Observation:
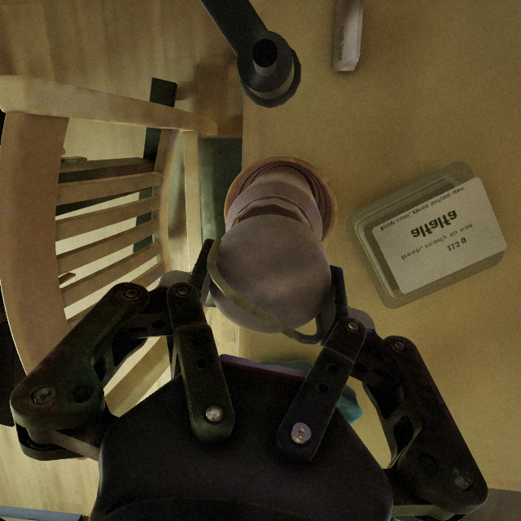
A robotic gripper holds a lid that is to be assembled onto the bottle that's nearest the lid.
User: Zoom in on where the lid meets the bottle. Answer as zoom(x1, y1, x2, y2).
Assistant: zoom(210, 150, 390, 330)
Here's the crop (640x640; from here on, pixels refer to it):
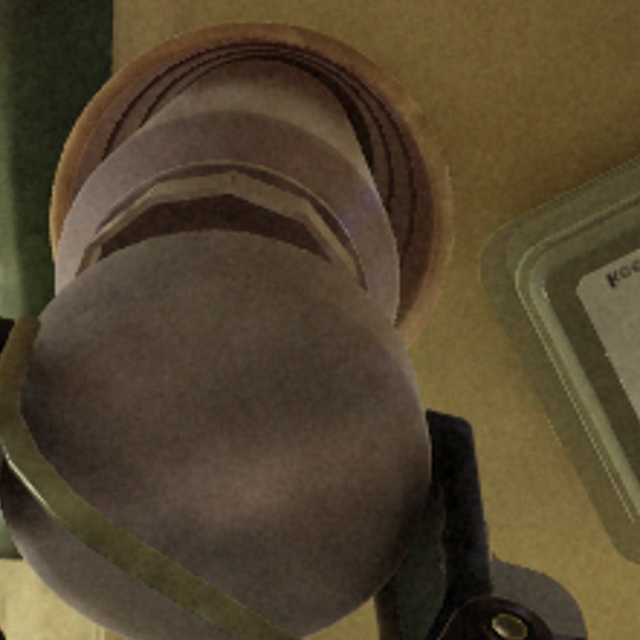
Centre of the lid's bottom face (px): [214, 421]
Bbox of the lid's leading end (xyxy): [12, 228, 417, 588]
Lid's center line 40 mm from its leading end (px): [202, 579]
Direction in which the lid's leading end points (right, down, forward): [0.06, -0.45, 0.89]
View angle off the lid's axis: 28°
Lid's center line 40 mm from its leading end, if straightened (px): [192, 528]
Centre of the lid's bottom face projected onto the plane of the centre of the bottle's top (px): [227, 354]
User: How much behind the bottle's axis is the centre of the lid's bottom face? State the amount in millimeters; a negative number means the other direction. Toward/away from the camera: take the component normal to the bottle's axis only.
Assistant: 2
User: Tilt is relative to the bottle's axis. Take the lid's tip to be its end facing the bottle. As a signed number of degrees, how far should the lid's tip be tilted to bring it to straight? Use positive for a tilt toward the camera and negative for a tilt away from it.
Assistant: -9°
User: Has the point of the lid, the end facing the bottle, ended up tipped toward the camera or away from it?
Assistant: Toward the camera
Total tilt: 10°
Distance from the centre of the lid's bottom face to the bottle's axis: 4 mm
